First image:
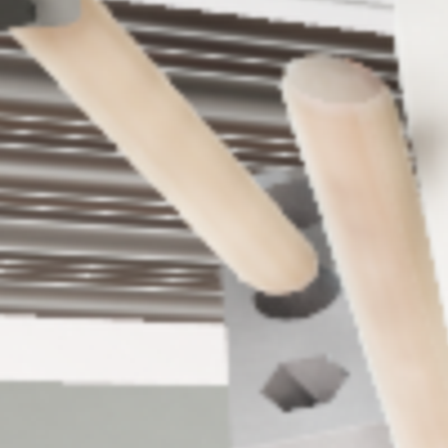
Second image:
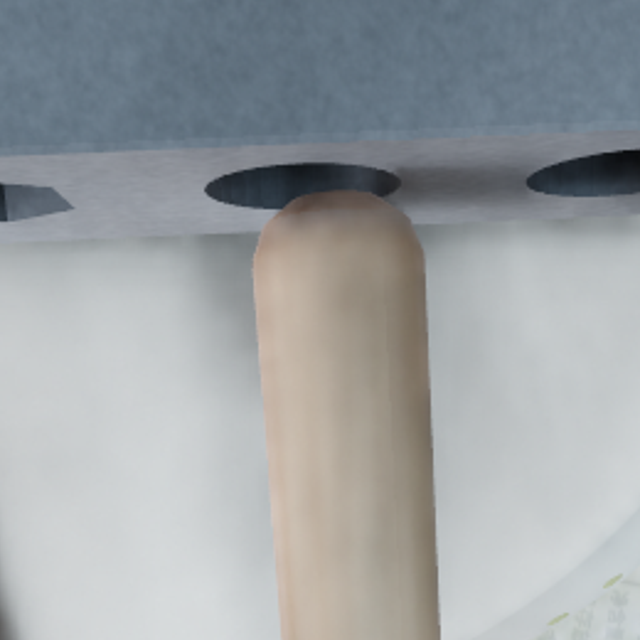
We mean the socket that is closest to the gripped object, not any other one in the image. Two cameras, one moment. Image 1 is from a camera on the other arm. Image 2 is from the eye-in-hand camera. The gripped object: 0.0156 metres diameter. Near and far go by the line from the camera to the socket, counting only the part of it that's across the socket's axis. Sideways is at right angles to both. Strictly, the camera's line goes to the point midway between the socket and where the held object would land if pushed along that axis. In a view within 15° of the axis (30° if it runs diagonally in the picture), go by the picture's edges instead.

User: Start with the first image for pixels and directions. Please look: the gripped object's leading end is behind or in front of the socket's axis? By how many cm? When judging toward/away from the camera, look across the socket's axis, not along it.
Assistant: behind, 0.26 cm
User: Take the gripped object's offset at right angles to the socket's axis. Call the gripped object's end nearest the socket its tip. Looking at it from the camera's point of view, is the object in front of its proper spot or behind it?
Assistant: behind
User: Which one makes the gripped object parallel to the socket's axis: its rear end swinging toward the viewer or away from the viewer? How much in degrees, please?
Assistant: toward, 0.5 degrees
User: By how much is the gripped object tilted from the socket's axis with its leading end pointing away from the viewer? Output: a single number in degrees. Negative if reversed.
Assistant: -0.5
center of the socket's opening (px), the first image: (297, 292)
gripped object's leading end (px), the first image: (291, 279)
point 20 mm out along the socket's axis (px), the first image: (229, 217)
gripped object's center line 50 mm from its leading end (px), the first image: (107, 74)
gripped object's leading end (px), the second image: (335, 200)
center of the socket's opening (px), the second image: (303, 188)
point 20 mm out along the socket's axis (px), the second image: (316, 419)
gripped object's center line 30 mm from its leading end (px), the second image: (355, 537)
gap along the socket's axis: 0.12 cm
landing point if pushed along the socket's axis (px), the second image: (334, 186)
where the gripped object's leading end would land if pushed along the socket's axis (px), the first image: (295, 284)
